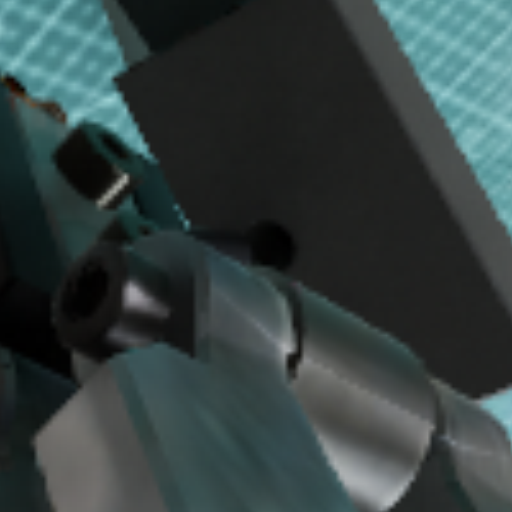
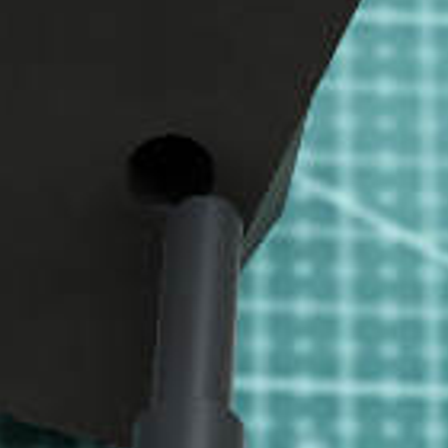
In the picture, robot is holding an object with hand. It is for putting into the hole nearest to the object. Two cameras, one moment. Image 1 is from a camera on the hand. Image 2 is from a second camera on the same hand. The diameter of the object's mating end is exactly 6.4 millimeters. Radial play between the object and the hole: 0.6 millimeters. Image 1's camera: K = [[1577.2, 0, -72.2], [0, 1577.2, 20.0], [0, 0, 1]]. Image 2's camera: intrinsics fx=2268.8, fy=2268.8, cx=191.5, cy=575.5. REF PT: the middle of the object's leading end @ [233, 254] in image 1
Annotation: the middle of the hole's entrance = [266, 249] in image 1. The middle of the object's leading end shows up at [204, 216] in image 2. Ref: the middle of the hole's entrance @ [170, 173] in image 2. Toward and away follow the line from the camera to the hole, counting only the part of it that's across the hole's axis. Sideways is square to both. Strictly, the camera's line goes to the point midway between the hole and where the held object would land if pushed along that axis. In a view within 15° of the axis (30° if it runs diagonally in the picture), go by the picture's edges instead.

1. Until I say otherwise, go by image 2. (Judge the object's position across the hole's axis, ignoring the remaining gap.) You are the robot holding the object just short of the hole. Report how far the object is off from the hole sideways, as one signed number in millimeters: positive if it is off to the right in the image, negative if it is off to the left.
+2.7 mm
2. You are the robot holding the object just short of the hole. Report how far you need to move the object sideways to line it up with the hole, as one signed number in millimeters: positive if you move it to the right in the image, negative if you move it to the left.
-2.7 mm
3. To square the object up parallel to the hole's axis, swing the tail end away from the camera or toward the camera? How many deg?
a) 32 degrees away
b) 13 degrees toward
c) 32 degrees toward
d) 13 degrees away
b
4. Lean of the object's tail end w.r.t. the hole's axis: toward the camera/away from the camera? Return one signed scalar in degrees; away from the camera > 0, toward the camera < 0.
13
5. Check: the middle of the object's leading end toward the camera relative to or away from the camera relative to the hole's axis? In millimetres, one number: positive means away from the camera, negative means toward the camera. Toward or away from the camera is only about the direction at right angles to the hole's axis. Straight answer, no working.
2.7
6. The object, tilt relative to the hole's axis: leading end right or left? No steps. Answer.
Right
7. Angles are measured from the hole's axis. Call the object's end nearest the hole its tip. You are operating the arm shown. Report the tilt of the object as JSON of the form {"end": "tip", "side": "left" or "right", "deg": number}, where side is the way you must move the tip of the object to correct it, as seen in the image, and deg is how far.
{"end": "tip", "side": "left", "deg": 5}
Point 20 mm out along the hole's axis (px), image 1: [218, 279]
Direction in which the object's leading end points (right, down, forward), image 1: [0.59, 0.14, 0.80]
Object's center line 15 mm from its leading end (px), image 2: [195, 353]
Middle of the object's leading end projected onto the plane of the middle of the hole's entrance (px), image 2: [203, 199]
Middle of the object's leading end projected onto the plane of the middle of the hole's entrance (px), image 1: [238, 251]
